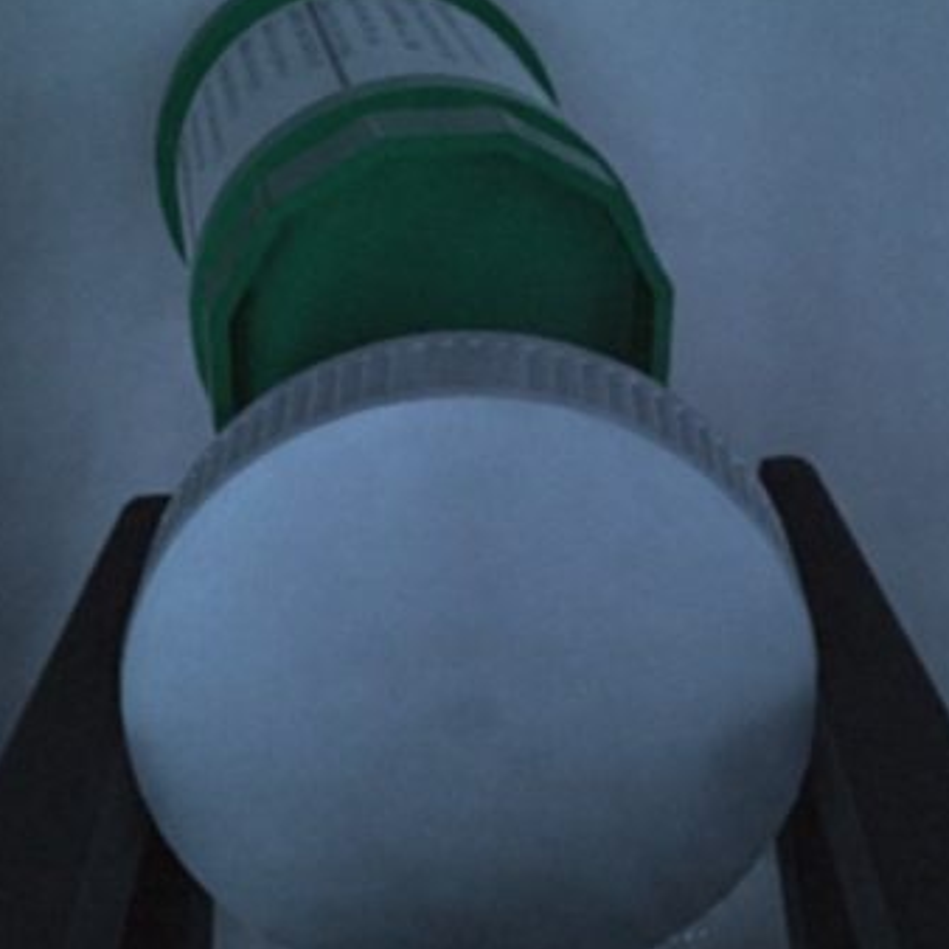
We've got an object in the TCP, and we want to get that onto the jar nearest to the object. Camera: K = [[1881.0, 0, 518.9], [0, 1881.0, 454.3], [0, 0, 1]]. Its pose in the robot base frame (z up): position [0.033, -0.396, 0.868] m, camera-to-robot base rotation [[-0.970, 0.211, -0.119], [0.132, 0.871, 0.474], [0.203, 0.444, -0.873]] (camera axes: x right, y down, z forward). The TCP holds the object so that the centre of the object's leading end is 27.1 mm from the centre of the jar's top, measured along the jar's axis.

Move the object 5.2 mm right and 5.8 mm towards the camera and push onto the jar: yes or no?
No. Tilt the object's back end 9° right and 7° away from the camera, pivoting on its leading end. Then make that move, and push it straight on.
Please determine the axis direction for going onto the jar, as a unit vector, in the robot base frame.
[0.00, 0.00, -1.00]
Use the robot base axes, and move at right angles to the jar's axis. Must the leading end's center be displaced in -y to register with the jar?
yes
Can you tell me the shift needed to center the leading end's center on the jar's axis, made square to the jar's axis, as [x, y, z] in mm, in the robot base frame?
[-4.1, -6.6, 0.0]
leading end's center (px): (471, 641)
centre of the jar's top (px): (446, 359)
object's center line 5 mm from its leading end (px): (471, 682)
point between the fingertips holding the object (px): (472, 515)
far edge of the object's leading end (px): (566, 898)
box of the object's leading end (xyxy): [141, 333, 799, 908]
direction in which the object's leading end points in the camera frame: [-0.02, -0.40, 0.92]
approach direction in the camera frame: [-0.20, -0.44, 0.87]
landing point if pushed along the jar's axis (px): (406, 449)
